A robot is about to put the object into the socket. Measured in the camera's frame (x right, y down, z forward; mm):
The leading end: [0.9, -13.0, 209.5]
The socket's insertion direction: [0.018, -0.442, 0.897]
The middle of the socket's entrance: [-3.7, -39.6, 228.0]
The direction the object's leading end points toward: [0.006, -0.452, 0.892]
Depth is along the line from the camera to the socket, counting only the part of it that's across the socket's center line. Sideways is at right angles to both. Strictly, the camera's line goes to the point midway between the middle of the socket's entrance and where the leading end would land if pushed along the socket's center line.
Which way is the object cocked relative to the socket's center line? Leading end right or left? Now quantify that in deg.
left, 1°
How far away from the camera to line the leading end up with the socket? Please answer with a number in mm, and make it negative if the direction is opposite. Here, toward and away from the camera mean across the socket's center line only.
-15.3
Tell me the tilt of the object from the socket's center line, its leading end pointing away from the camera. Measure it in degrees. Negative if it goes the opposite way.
-1
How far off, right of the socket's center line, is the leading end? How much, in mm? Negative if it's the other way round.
+6.2
